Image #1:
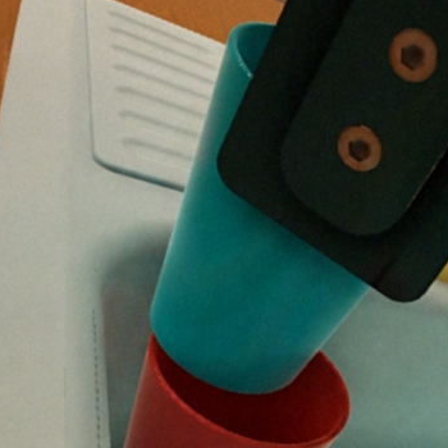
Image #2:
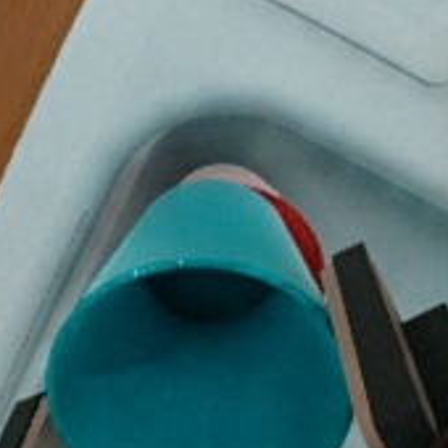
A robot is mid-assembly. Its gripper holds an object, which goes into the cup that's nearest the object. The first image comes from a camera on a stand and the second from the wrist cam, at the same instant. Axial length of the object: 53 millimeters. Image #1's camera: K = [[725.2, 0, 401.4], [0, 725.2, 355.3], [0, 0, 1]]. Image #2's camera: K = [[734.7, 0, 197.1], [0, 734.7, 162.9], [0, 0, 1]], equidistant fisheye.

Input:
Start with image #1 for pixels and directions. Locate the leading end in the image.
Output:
(229, 335)
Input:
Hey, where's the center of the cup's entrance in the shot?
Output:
(255, 370)
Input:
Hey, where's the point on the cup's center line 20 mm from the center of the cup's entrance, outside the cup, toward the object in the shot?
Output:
(294, 291)
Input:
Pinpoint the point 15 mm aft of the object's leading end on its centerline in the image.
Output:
(259, 278)
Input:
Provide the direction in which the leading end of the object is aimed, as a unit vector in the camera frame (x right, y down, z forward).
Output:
[-0.50, 0.68, 0.53]
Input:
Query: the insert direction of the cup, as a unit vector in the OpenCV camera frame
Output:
[-0.46, 0.75, 0.48]
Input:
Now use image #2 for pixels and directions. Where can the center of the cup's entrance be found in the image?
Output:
(225, 283)
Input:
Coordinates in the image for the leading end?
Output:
(211, 253)
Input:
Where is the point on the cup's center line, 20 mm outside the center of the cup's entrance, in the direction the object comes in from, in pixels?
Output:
(227, 319)
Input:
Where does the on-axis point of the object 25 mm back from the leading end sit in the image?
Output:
(207, 309)
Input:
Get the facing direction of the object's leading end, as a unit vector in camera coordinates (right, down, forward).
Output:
[0.05, -0.26, 0.96]
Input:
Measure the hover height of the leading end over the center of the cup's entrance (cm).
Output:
0.35
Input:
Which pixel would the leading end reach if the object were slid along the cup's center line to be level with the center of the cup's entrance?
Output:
(211, 248)
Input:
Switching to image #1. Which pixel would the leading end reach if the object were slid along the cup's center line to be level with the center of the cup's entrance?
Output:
(223, 348)
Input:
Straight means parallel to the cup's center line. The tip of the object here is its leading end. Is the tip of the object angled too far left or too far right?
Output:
Too far left
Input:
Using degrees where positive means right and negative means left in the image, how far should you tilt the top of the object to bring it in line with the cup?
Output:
-3°
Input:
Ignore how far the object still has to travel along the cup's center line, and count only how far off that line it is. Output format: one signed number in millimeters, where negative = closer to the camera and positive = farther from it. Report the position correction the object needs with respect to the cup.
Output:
-2.4
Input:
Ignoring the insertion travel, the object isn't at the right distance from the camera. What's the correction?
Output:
Bring it closer to the camera.
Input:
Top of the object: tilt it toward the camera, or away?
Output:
Away
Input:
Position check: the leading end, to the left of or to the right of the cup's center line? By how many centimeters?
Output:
0.76 cm left
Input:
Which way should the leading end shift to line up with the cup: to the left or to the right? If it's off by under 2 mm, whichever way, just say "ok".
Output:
right
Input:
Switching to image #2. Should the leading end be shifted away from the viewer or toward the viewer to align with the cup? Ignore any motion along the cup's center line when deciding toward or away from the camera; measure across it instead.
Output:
away
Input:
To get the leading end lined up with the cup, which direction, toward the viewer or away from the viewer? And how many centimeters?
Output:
0.75 cm away
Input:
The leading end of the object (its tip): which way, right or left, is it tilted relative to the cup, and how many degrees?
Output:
Right, 2°
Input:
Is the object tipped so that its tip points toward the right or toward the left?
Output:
Its tip points toward the right.
